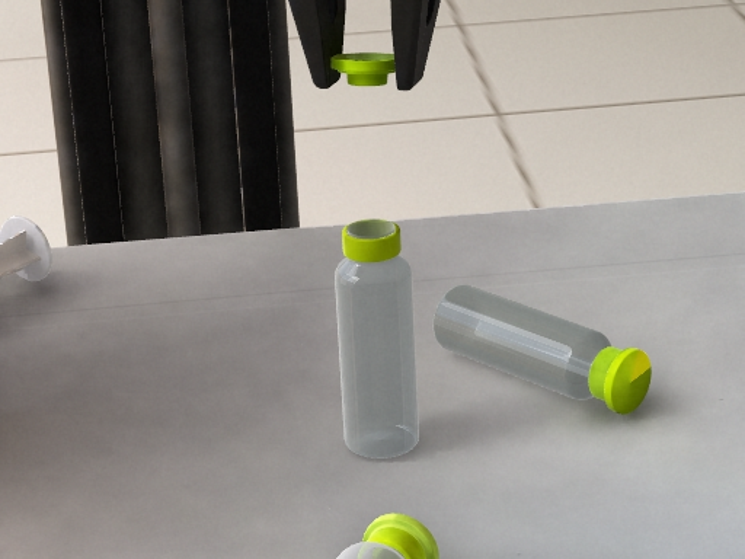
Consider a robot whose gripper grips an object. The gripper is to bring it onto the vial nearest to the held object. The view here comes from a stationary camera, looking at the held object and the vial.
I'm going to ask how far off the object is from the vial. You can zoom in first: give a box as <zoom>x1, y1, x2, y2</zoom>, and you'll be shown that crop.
<zoom>240, 40, 510, 310</zoom>
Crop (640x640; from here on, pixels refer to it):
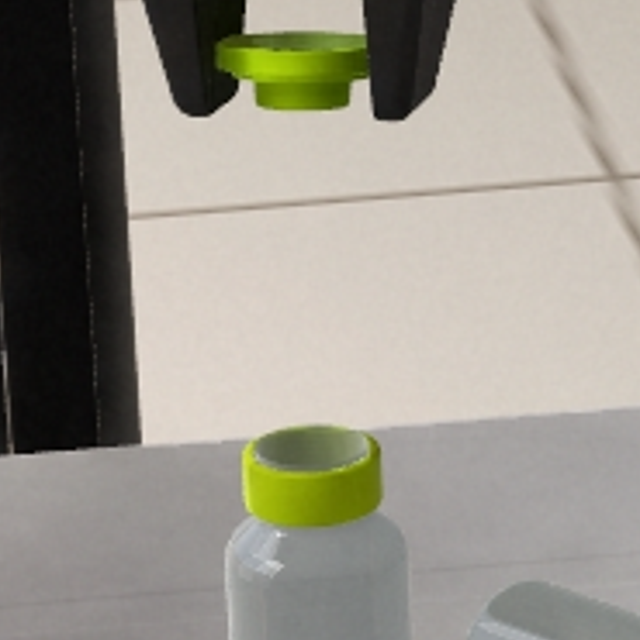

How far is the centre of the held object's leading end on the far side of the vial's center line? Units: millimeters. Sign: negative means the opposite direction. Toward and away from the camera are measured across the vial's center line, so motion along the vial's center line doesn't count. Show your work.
Bottom at (302, 105), vial at (311, 448)
Gap along the axis ≈ 35.9 mm
Pushed straight on, it lands at (317, 438)
Its miss has a component of 9.7 px further from the camera
Scale that way ≈ 3.61 px/mm
Offset = 9.7 / 3.61 = 2.7 mm
=> 2.7

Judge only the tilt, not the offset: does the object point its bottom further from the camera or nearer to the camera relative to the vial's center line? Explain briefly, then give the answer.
If it were straight, the object would be seen about 72° from end-on
It's seen about 83° from end-on
Its top leans 83 - 72 = 11° further from the camera, so its bottom points nearer to the camera
=> nearer

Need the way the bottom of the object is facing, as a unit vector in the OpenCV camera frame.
[0.00, 0.98, 0.21]

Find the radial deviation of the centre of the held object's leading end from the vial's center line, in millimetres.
2.8 mm

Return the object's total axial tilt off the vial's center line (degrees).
11°
